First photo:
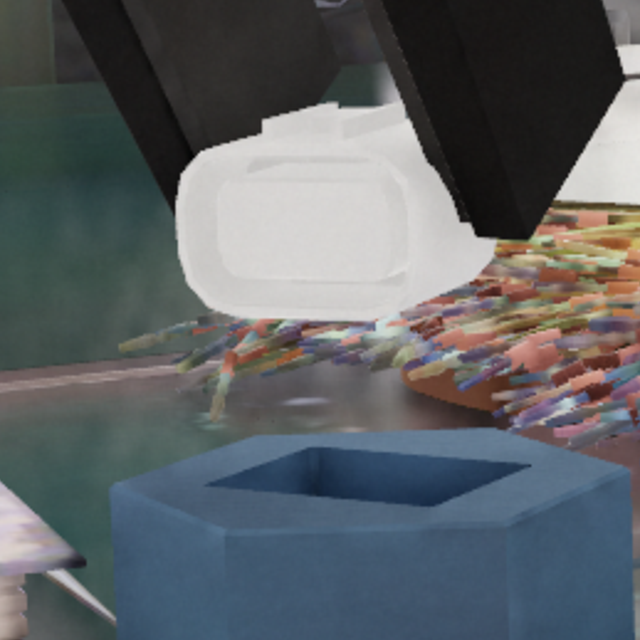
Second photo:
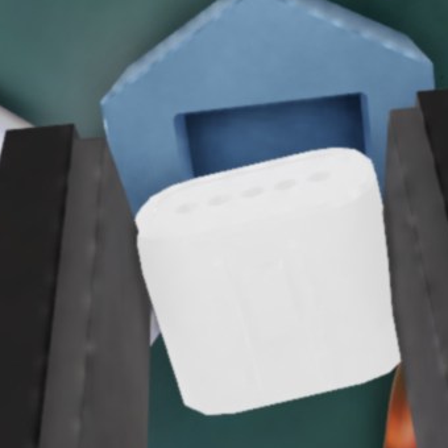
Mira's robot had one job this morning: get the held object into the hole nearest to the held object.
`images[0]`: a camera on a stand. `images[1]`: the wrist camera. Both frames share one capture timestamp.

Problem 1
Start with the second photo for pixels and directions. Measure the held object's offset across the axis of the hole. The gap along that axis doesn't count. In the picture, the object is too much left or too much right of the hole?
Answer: Too much left
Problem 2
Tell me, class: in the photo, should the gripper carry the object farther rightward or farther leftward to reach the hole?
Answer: It should carry it farther rightward.
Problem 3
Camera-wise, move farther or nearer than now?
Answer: Nearer
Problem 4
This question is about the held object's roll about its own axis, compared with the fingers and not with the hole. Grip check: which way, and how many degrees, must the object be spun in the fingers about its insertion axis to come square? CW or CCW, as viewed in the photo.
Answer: CW 8.3°
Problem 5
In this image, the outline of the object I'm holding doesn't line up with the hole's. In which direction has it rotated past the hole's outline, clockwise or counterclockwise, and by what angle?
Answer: Counterclockwise, 6.9°.
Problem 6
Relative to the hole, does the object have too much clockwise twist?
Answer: No.
